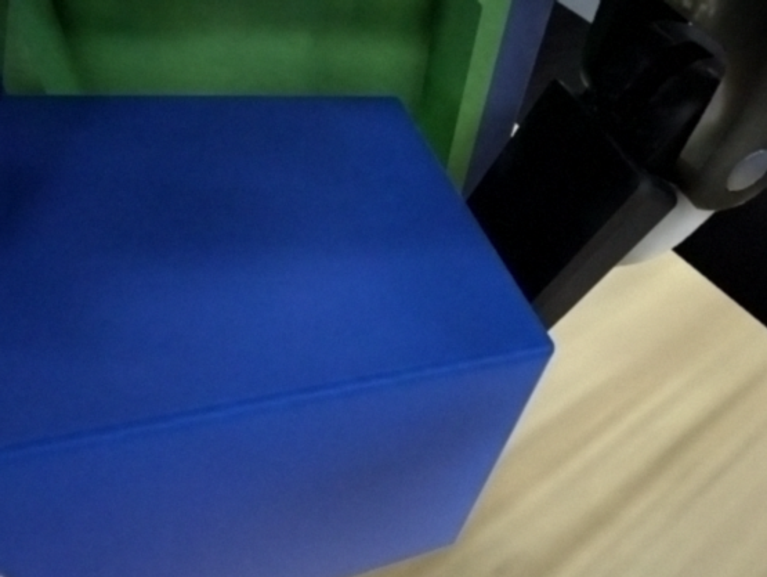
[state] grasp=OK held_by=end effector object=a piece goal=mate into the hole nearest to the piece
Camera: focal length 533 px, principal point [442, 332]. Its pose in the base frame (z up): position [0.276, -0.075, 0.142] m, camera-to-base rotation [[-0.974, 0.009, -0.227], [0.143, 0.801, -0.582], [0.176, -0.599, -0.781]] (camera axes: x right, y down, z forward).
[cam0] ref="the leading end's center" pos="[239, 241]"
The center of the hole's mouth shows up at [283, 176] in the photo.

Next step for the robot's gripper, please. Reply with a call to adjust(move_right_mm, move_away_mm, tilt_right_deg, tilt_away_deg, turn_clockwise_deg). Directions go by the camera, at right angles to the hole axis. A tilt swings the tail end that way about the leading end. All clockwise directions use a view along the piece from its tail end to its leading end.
adjust(8.7, -9.7, -3, 4, -1)
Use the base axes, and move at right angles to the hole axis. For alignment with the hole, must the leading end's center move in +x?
No
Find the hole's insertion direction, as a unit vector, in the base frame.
[0.16, -0.99, 0.00]
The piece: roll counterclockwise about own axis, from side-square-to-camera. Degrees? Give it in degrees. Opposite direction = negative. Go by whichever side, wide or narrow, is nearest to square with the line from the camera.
-3
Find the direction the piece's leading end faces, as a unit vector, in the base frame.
[0.20, -0.98, -0.07]
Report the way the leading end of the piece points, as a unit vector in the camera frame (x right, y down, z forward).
[-0.35, -0.73, 0.58]
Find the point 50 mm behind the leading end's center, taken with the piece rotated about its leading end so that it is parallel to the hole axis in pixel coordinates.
[276, 537]
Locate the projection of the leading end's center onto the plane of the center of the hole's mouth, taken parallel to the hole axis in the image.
[237, 226]
